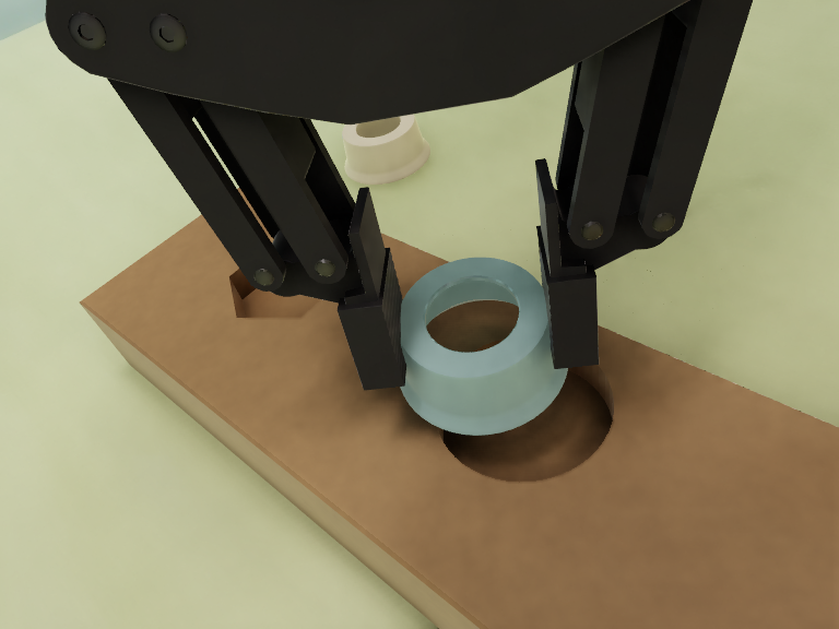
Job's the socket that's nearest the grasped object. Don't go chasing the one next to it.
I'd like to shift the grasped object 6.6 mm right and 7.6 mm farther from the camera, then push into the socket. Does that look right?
No. That move goes the wrong way. Tilt the grasped object's back end 5 degrees farther from the camera, pivoting on its leading end. Shift the grasped object 6.6 mm right and 7.6 mm closer to the camera. Then push it straight in.

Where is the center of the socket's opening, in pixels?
(522, 402)

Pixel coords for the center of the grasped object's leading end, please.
(481, 359)

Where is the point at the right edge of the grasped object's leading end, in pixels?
(566, 344)

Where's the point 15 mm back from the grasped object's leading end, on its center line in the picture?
(471, 315)

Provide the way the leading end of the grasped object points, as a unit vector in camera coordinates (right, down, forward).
[0.19, 0.61, 0.77]

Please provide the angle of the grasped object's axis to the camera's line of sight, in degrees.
35 degrees

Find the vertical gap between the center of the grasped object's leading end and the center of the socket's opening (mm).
6.9 mm

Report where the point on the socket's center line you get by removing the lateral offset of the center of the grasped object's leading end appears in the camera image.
(518, 382)

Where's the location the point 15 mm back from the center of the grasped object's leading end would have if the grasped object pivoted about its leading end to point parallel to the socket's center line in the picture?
(470, 309)

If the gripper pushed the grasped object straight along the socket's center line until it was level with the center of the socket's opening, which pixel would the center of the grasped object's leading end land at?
(485, 379)
